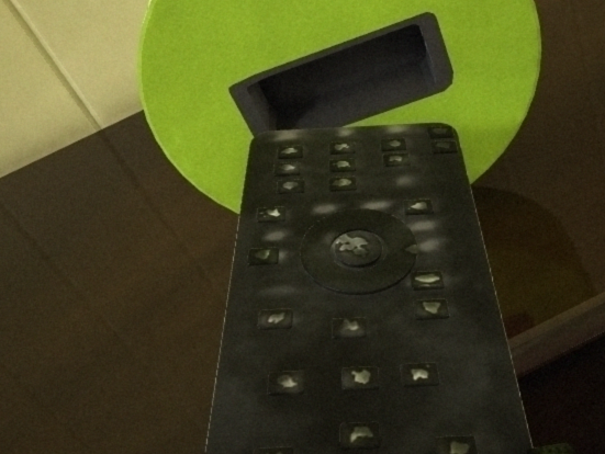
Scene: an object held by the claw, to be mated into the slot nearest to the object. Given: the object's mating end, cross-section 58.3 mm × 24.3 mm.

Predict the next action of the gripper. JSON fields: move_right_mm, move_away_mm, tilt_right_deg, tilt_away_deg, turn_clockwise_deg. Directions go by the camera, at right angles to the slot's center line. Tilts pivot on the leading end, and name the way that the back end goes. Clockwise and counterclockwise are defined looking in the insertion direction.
{"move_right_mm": 0.5, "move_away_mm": -1.5, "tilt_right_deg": 4, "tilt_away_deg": 0, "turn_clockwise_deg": -17}
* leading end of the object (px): (354, 155)
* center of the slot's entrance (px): (343, 85)
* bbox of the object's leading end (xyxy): [257, 119, 448, 189]
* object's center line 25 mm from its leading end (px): (357, 213)
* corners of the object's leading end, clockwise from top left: (257, 129), (448, 119), (445, 180), (266, 189)
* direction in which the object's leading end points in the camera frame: [-0.02, -0.60, 0.80]
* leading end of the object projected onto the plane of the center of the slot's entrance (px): (343, 89)
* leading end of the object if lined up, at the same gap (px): (355, 151)
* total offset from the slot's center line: 1.6 mm
